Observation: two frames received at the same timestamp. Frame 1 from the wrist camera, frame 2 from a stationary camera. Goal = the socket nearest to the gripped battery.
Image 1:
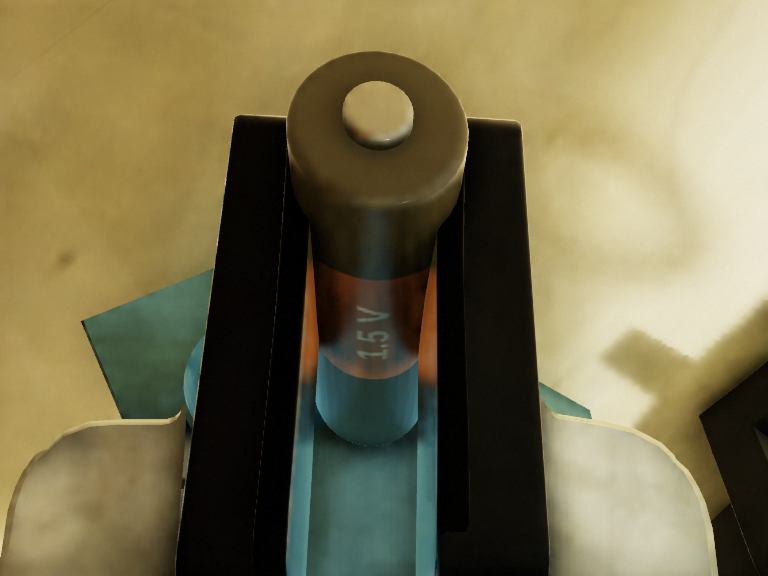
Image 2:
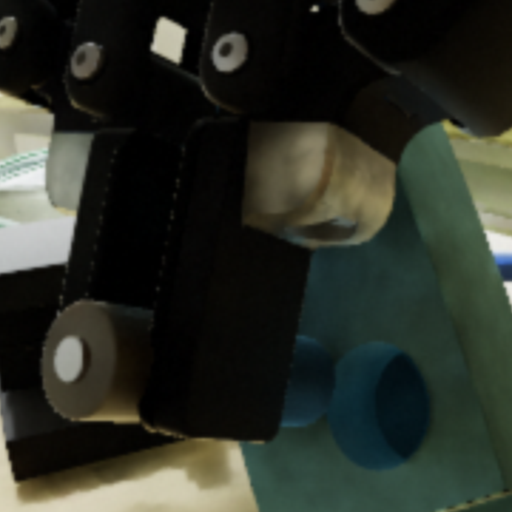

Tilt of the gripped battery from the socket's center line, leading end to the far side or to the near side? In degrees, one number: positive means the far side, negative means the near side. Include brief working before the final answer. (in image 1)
If it were straight, the gripped battery would be seen about 27° from end-on
It's seen about 21° from end-on
Its tail end leans 27 - 21 = 6° to the near side, so its leading end points to the far side
Final answer: +6
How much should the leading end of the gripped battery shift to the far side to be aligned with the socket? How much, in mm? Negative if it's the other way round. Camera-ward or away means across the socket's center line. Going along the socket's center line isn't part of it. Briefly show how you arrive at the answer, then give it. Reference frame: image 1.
Image 1: leading end at (369, 392), socket at (260, 379)
Image 2: leading end at (303, 382), socket at (376, 406)
Let g be the gap along the axis, d the offset away from image 1's camera, and s the offset to the right in image 1
s ≈ 13.1 mm
In image 1 it looks -3.6 mm out along the axis: 0.47 g + 0.88 d - 0.11 s = -3.6
In image 2 it looks -4.2 mm across the axis (down is positive): 0.99 d - 0.12 s = -4.2
Solving: g = 0.4 mm, d = -2.7 mm
Final answer: +2.7
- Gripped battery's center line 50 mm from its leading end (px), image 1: (394, 133)
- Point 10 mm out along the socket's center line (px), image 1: (253, 338)
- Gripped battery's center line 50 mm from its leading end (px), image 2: (67, 343)
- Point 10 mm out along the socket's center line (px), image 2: (341, 407)
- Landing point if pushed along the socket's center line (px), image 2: (305, 382)
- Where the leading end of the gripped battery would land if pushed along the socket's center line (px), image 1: (369, 394)
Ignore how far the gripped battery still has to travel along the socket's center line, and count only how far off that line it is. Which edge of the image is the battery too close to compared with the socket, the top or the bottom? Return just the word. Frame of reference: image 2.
top
